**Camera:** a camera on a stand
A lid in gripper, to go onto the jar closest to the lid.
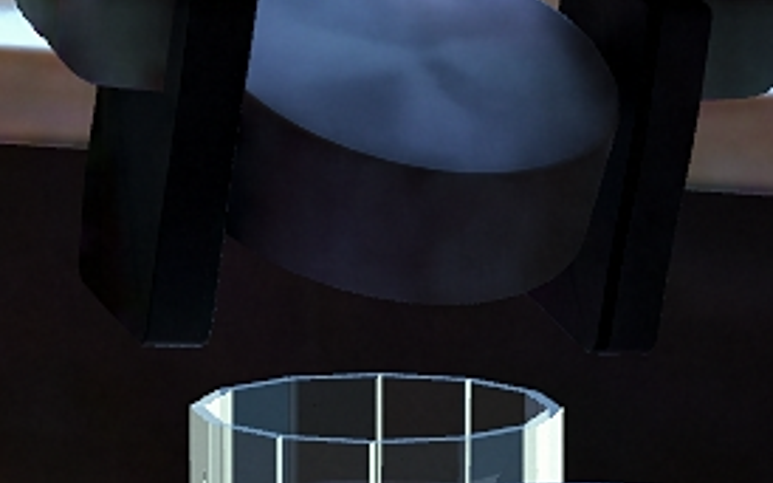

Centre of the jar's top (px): (376, 407)
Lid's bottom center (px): (376, 181)
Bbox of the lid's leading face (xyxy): [166, 62, 585, 305]
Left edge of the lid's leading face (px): (165, 139)
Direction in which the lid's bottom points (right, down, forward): [-0.21, 0.81, 0.55]
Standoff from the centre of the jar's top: 23 mm
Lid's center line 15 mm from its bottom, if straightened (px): (376, 30)
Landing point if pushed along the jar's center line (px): (375, 406)
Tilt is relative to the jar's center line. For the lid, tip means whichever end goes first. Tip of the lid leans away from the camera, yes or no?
Yes
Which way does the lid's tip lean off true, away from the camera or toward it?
Away
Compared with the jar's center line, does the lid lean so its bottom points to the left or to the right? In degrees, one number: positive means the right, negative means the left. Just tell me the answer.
-12.9
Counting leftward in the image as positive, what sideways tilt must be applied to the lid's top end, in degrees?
12.9°
